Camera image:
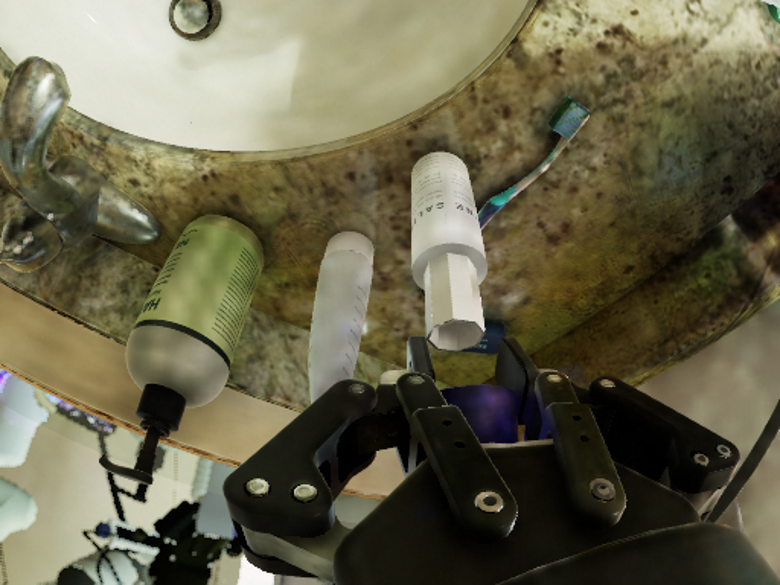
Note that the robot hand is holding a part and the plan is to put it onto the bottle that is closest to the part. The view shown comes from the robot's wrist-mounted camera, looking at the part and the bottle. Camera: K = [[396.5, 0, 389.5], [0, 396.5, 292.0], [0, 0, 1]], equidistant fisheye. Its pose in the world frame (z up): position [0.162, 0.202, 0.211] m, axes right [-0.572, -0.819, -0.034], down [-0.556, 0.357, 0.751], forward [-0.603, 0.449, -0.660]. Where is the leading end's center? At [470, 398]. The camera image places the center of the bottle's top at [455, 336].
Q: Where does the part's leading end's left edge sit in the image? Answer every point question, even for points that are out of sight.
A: [424, 401]
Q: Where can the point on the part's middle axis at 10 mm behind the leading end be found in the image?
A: [471, 423]
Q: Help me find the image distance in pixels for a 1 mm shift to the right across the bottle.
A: 2.5
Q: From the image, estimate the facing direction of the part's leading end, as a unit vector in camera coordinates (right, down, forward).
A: [0.02, -0.85, 0.52]
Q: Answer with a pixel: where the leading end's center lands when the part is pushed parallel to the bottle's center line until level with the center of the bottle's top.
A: [465, 348]
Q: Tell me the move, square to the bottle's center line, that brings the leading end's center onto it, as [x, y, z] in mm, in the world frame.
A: [10.2, -0.5, 0.0]
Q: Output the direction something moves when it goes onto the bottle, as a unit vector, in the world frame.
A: [0.00, 0.00, -1.00]
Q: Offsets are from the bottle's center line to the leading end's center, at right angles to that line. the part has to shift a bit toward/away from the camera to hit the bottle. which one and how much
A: toward, 10 mm
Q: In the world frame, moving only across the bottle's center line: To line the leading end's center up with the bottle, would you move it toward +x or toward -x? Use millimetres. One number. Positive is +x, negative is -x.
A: 10
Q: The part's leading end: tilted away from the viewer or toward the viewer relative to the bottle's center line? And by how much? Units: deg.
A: toward, 10 deg
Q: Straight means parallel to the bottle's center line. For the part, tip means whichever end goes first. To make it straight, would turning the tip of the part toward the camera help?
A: No
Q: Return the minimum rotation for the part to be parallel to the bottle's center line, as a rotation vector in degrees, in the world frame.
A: [5, 8, 0]
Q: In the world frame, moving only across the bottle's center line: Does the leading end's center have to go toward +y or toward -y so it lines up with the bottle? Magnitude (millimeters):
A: -y, 1 mm
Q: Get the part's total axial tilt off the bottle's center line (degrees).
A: 10 deg
